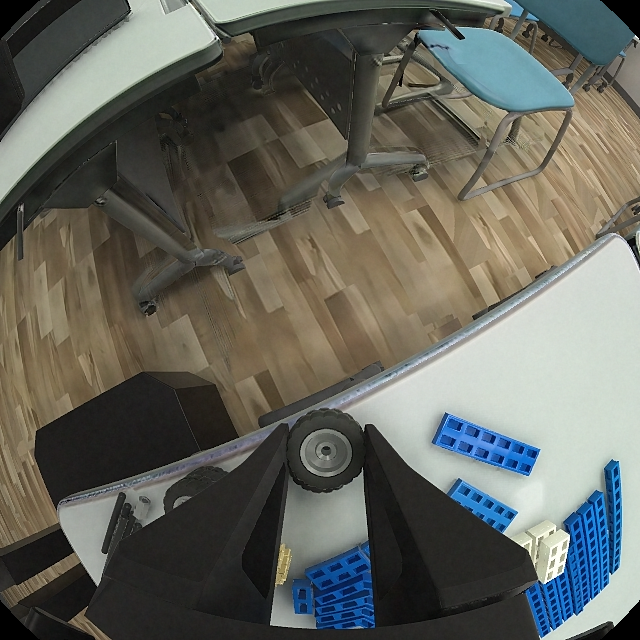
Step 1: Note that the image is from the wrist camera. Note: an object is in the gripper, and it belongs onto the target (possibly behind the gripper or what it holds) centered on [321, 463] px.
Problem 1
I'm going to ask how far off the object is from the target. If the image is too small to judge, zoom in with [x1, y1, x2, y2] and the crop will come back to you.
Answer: [230, 310, 440, 520]
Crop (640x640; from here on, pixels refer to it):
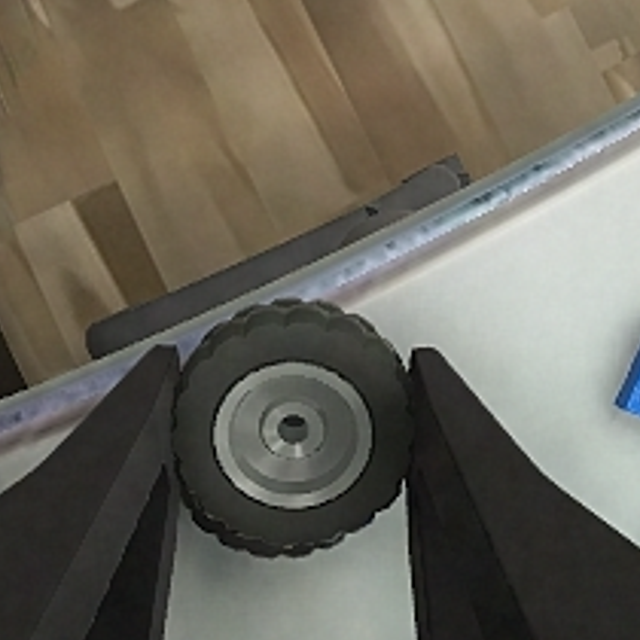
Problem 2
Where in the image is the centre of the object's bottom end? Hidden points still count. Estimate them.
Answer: (295, 405)
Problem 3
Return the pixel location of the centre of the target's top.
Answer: (277, 467)
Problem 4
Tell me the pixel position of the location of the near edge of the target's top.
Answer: (290, 365)
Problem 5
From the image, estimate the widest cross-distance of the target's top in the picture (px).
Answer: 215 px
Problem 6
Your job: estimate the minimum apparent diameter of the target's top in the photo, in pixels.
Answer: 195 px
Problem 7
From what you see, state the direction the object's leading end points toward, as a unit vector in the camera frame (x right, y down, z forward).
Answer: [0.04, 0.14, 0.99]
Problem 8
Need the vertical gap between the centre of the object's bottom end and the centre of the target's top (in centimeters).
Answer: 0.23 cm
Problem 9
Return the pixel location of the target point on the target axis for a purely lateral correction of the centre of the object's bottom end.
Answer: (276, 472)
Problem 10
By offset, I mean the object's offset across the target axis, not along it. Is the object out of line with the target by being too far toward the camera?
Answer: Yes
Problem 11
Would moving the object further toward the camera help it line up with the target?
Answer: No
